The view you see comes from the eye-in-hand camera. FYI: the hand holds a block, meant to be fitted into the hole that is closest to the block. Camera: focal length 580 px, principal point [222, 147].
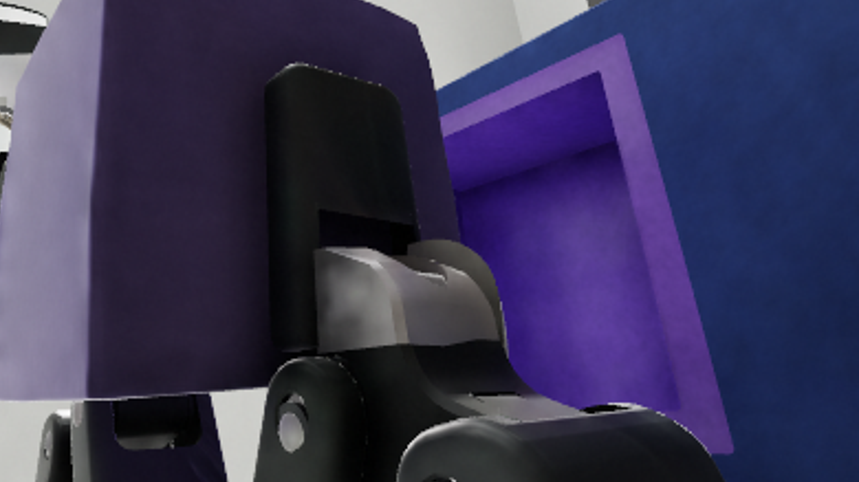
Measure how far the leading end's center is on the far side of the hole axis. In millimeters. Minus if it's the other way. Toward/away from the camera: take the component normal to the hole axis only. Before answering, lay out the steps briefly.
Leading end at [336, 218], hole at [489, 253]
Gap along the axis ≈ 34.6 mm
Pushed straight in, it lands at [449, 250]
Its miss has a component of 39.3 px further from the camera
Scale that way ≈ 3.78 px/mm
Offset = 39.3 / 3.78 = 10.4 mm
So: 10.4
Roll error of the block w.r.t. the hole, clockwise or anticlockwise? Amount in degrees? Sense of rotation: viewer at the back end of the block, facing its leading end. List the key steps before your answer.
Across its leading end, its midline runs from [320, 87] to [357, 378]
Matched to the hole, that would run from [319, 87] to [357, 378]
So it's rolled about 0°
So: 0°
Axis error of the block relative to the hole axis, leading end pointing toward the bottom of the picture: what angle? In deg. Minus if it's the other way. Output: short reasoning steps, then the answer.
Leading end at [336, 218]
50 mm back along its center line: [107, 190]
If it were straight, that would be at [110, 156]
The difference has a component of 33.2 px toward the bottom of the picture
At about 6.0 px/mm, that's 33.2 / 6.0 = 5.5 mm
Its back end leans asin(5.5 / 50) = 6° that way, so its leading end points toward the top of the picture
So: -6
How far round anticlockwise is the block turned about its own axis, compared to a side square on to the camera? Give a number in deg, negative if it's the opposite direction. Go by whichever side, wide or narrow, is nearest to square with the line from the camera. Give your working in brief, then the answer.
Across its leading end, its midline runs from [320, 87] to [357, 378]
Square to the camera, that would run from [351, 74] to [321, 370]
So it's rolled about 19° anticlockwise
So: 19
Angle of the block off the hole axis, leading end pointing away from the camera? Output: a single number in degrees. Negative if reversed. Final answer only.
3
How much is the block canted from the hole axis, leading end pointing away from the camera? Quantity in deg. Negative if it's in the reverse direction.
3
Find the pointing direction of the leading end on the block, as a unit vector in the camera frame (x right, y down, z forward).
[0.86, 0.15, 0.49]
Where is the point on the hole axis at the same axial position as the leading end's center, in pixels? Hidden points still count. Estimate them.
[372, 220]
